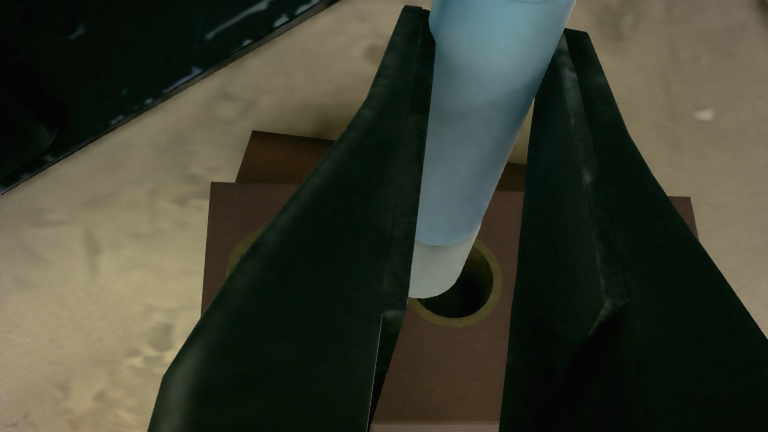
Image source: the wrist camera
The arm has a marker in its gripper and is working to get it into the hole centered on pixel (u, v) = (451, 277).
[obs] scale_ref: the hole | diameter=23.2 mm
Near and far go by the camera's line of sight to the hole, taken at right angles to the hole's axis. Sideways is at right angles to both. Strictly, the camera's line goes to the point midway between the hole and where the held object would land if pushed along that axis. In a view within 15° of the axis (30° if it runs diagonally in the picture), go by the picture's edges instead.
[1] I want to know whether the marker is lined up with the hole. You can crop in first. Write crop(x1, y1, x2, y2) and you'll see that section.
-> crop(210, 2, 640, 432)
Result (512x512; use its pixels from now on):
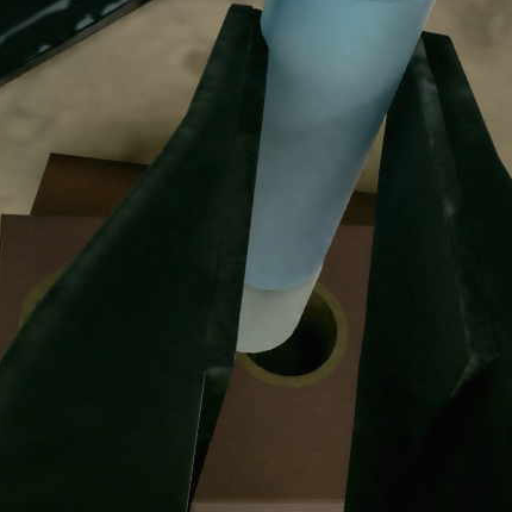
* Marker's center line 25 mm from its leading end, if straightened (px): (266, 251)
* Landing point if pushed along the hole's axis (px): (224, 366)
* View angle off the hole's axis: 24.4°
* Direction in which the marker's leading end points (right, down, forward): [-0.12, 0.51, 0.85]
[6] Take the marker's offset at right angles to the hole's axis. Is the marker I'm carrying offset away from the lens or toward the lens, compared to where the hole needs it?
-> It's offset toward the lens.
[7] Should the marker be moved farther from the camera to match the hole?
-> Yes
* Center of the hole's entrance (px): (287, 327)
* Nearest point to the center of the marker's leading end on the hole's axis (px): (316, 265)
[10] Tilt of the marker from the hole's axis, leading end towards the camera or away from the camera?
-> Towards
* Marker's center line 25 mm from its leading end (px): (268, 241)
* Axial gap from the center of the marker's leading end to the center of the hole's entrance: 33.0 mm
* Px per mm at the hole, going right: 4.4
